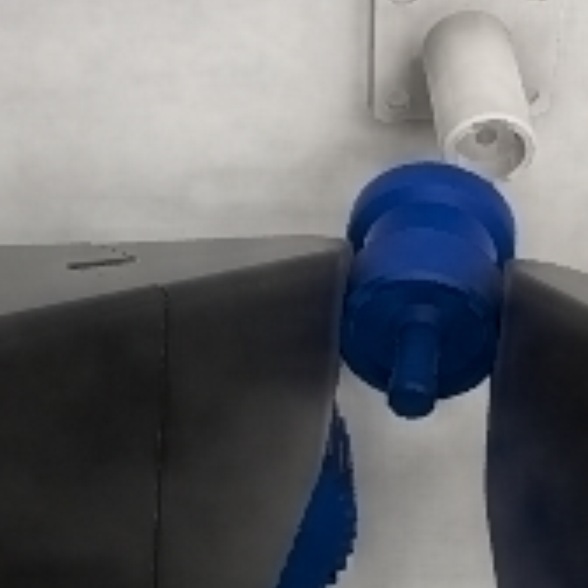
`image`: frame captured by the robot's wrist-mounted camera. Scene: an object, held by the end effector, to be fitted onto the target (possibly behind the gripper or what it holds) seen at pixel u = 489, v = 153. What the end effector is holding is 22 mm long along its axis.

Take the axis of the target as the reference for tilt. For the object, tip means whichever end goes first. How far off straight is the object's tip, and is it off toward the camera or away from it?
10°, away from the camera

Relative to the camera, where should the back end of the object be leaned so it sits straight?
Away from the camera

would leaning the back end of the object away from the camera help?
yes

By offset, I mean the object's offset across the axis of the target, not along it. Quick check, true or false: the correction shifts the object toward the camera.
True

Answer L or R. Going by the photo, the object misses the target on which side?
L

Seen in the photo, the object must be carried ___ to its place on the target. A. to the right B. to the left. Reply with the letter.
A

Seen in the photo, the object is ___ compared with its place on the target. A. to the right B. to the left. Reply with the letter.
B

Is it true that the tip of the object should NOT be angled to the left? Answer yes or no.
no
